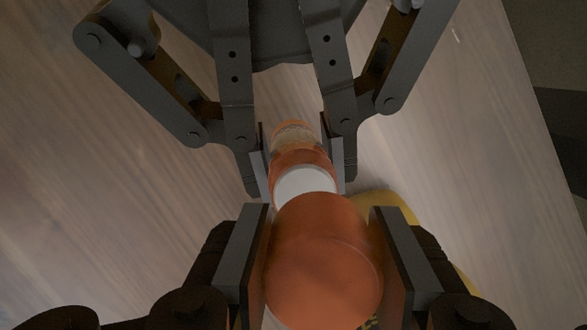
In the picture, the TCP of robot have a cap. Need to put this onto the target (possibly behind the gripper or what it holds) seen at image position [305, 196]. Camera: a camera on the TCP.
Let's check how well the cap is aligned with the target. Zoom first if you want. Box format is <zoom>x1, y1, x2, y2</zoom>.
<zoom>220, 120, 410, 310</zoom>
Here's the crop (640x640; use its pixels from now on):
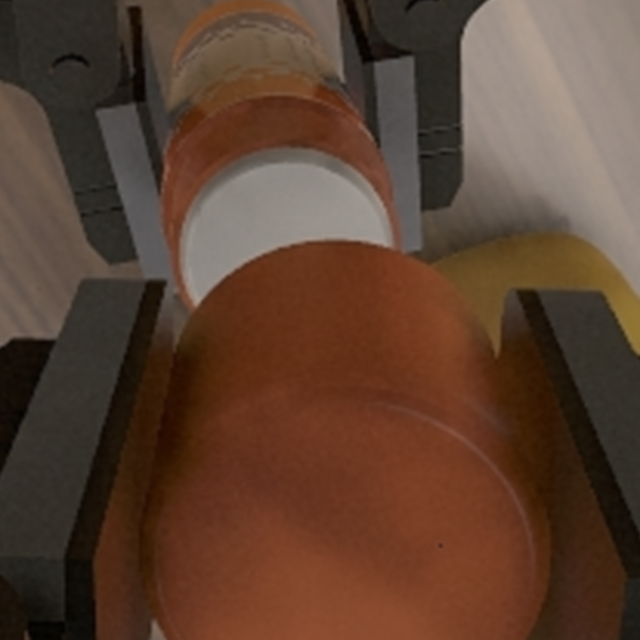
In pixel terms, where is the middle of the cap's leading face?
[333, 391]
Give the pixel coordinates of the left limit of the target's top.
[180, 278]
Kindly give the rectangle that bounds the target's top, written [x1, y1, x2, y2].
[179, 154, 393, 356]
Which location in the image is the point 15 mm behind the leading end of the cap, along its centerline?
[339, 490]
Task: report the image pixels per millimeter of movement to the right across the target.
9.5
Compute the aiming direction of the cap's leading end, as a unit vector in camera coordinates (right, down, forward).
[0.04, -0.29, 0.96]
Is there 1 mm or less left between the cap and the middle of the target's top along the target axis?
No
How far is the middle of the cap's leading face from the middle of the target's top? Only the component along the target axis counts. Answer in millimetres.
29 mm
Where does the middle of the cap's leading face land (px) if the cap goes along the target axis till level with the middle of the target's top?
[306, 270]
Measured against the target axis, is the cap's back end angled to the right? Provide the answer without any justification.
No
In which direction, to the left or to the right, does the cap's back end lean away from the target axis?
Left
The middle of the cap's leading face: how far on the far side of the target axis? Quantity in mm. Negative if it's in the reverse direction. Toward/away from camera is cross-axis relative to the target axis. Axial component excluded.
2
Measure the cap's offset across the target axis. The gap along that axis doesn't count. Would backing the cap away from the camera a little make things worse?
Yes
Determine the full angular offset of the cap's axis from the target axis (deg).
4°
